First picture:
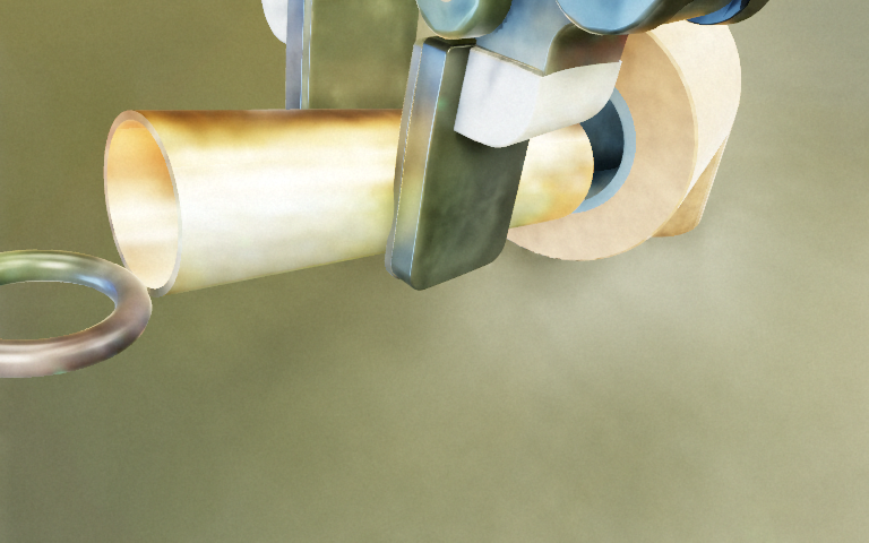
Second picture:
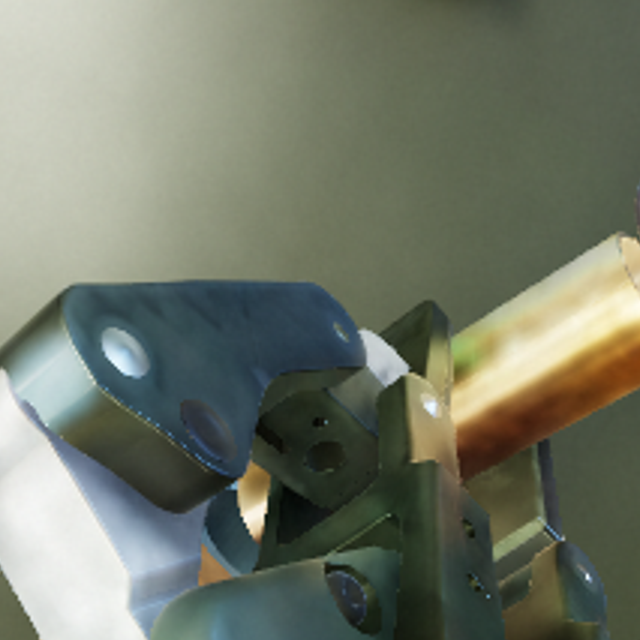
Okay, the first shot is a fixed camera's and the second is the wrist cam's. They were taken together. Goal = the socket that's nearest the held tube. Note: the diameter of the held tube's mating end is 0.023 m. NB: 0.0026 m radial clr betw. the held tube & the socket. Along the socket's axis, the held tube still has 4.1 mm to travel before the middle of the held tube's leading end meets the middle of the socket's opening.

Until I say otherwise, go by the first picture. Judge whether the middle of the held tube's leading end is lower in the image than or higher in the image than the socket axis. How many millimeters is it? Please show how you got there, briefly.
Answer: Leading end at (545, 164), socket at (556, 139)
Gap along the axis ≈ 4.1 mm
Pushed straight in, it lands at (552, 158)
Its miss has a component of 19.5 px down in the image
Scale that way ≈ 4.59 px/mm
Offset = 19.5 / 4.59 = 4.2 mm
=> Lower, 4.2 mm
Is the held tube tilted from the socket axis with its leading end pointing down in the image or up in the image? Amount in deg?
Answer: Down, 12°
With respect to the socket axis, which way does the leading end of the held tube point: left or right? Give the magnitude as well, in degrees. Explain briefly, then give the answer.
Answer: Leading end at (545, 164)
50 mm back along its center line: (352, 184)
If it were straight, that would be at (416, 269)
The difference has a component of 74.7 px left
At about 5.58 px/mm, that's 74.7 / 5.58 = 13.4 mm
Its rear end leans asin(13.4 / 50) = 16° that way, so its leading end points right
=> Right, 16°
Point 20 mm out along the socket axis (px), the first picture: (515, 171)
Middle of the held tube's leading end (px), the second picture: (280, 514)
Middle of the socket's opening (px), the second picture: (267, 541)
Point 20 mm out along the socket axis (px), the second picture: (322, 469)
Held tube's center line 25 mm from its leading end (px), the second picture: (376, 458)
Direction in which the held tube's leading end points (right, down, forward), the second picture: [-0.73, 0.45, 0.52]
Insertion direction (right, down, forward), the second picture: [-0.53, 0.72, 0.45]
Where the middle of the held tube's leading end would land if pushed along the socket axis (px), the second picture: (270, 529)
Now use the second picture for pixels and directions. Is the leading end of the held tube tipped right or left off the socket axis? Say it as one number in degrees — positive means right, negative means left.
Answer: -19
